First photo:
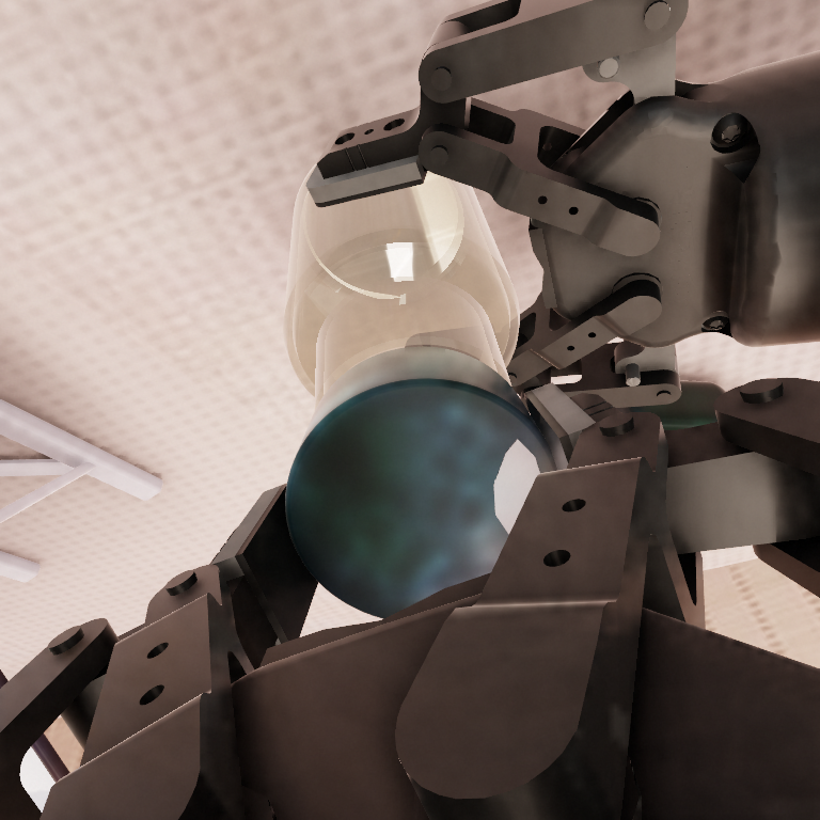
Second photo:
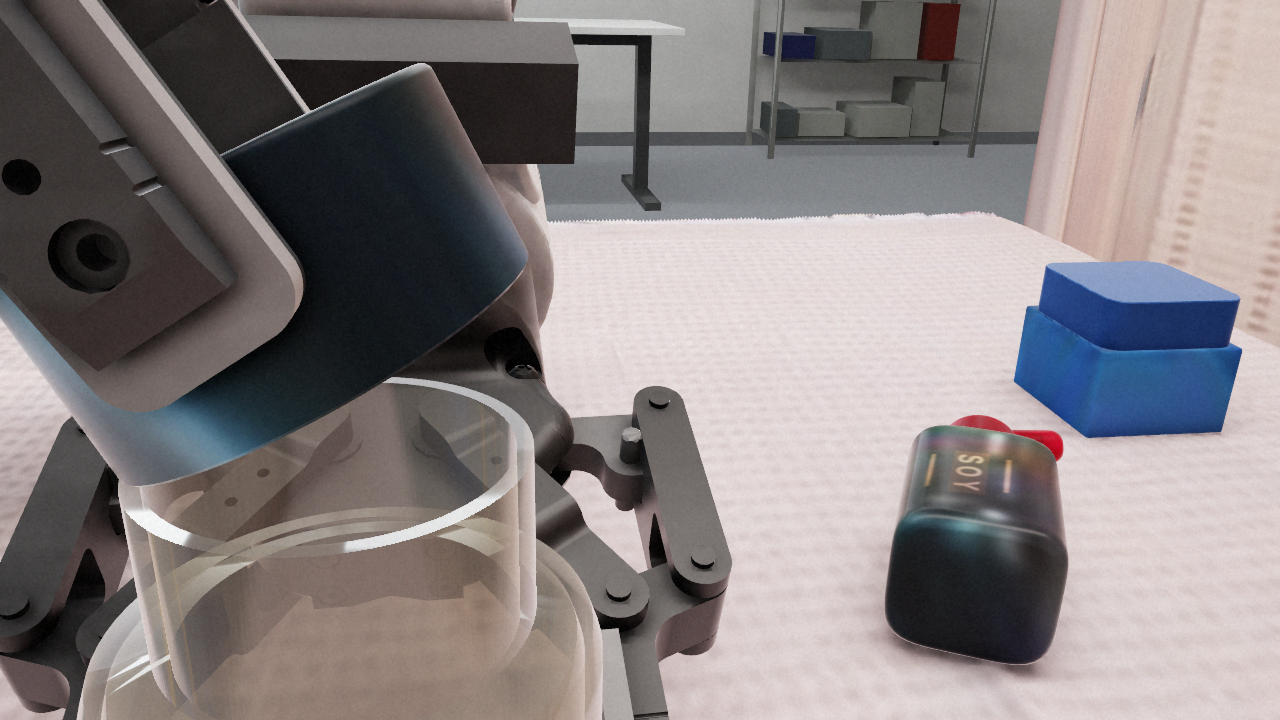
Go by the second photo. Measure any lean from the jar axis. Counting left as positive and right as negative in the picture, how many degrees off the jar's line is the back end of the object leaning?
25°
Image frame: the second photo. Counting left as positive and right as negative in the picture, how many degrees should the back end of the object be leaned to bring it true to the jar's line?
-25°
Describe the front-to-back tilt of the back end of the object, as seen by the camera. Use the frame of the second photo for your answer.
Leaning away from the camera
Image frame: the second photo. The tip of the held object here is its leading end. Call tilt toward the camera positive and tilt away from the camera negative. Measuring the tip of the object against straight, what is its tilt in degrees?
+9°
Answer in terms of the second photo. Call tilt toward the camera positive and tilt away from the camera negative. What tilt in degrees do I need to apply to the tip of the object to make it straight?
-9°
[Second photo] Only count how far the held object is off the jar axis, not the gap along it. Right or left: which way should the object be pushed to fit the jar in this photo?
It should be pushed to the left.
